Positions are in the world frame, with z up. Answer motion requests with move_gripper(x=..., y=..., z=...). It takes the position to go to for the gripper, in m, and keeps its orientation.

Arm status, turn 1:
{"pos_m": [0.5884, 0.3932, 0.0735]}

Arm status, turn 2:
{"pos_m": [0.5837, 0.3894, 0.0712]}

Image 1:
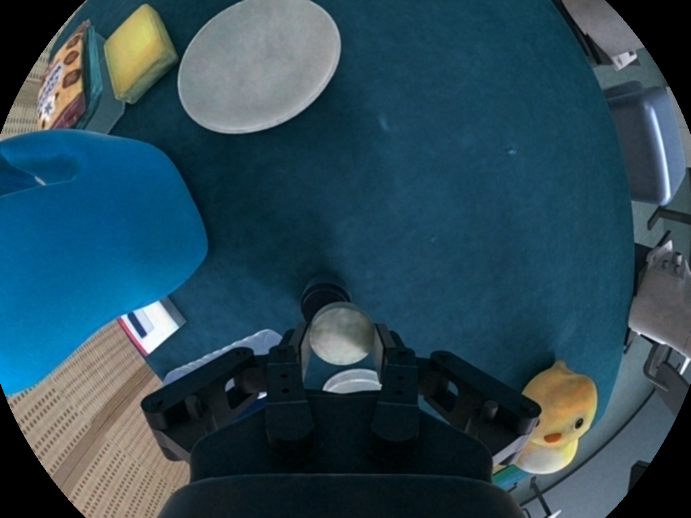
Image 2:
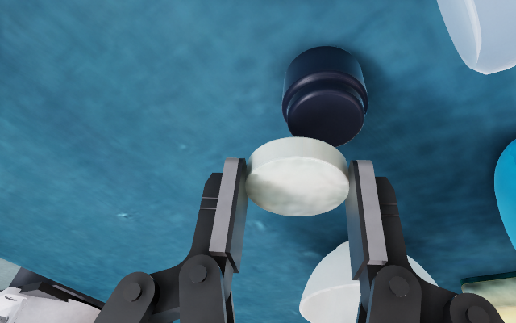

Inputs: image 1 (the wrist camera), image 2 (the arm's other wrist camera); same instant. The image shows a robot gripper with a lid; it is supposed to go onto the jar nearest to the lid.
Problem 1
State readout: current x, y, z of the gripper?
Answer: [0.5837, 0.3894, 0.0712]
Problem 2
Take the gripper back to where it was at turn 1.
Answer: move_gripper(x=0.5884, y=0.3932, z=0.0735)
